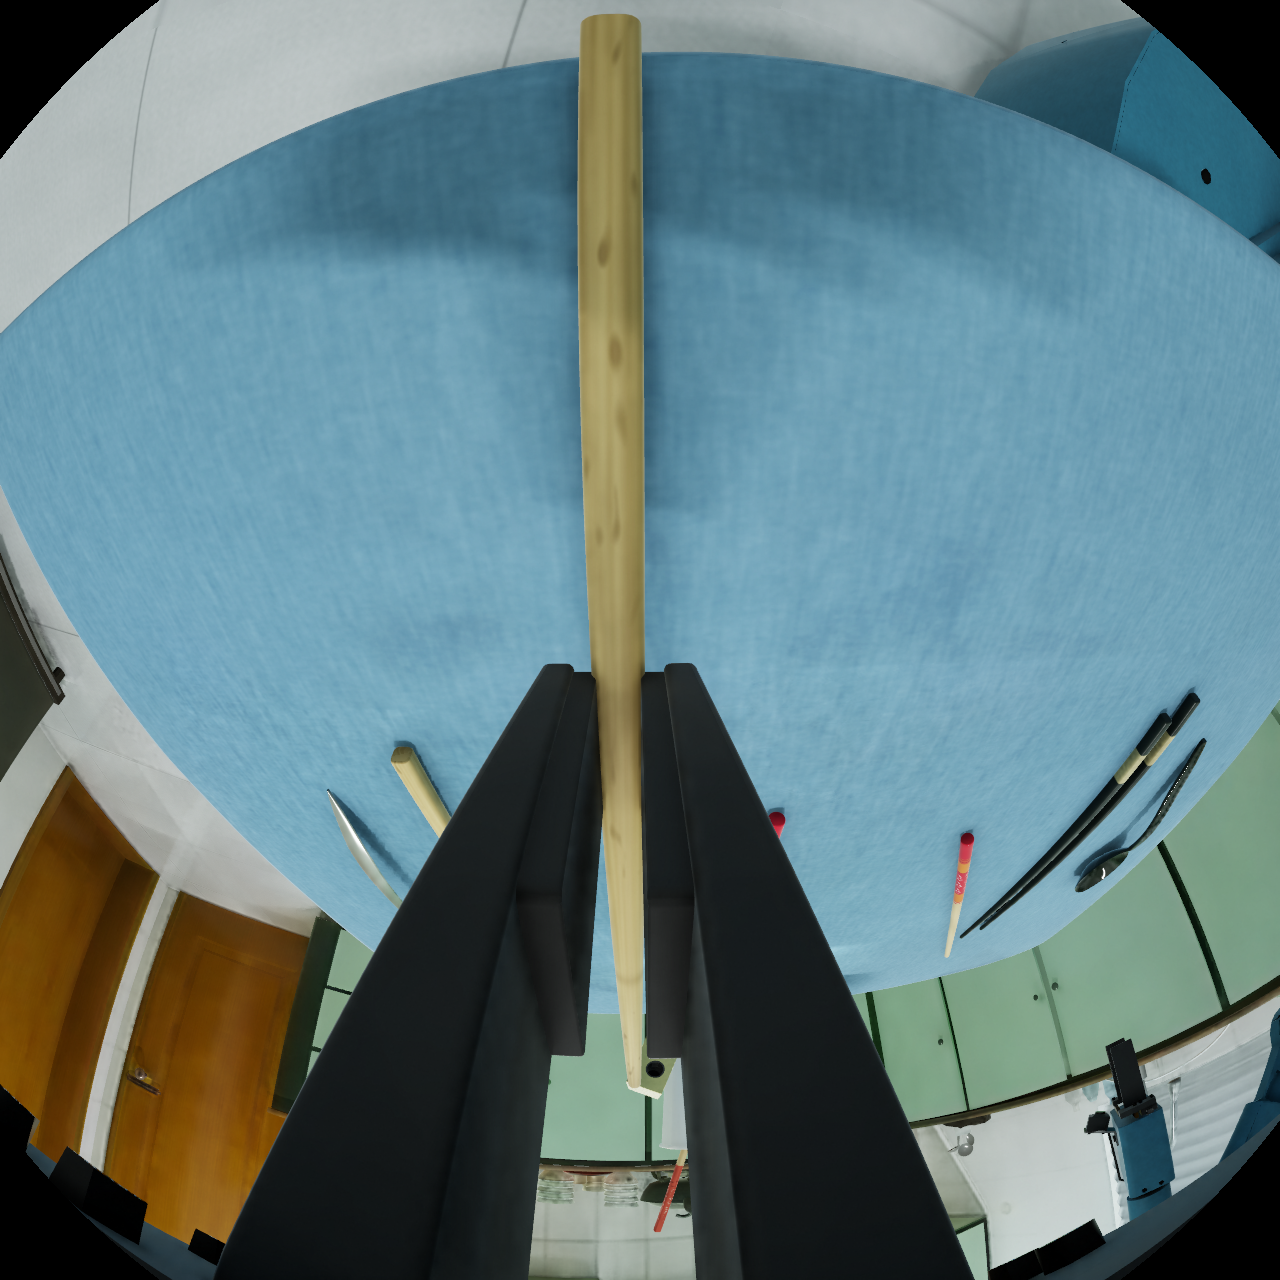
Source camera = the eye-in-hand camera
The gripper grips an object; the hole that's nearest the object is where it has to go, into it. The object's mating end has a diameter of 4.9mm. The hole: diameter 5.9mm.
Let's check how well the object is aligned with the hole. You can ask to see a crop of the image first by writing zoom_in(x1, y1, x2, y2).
zoom_in(590, 1050, 700, 1160)
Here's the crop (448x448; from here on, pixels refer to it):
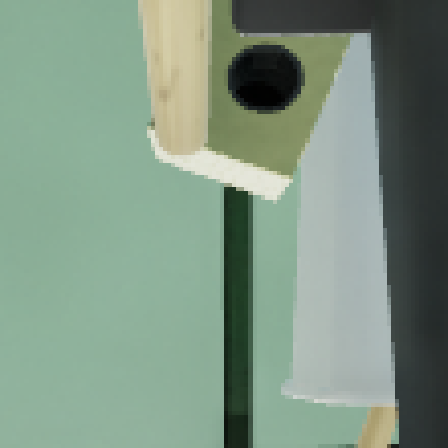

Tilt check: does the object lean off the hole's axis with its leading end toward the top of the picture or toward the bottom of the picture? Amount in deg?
16° down

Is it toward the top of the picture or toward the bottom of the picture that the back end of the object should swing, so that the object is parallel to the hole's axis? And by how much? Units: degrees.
16° down

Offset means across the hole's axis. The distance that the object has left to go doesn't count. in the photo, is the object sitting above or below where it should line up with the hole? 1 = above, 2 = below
2

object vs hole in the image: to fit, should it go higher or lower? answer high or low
high
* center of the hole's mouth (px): (265, 78)
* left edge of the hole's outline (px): (232, 78)
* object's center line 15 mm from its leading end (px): (178, 74)
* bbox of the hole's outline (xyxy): [232, 48, 298, 107]
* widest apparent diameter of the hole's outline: 66 px
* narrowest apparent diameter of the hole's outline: 59 px
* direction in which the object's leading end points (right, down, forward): [0.01, 0.91, 0.42]
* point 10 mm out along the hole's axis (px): (268, 68)
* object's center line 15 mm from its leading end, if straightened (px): (179, 124)
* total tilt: 16°
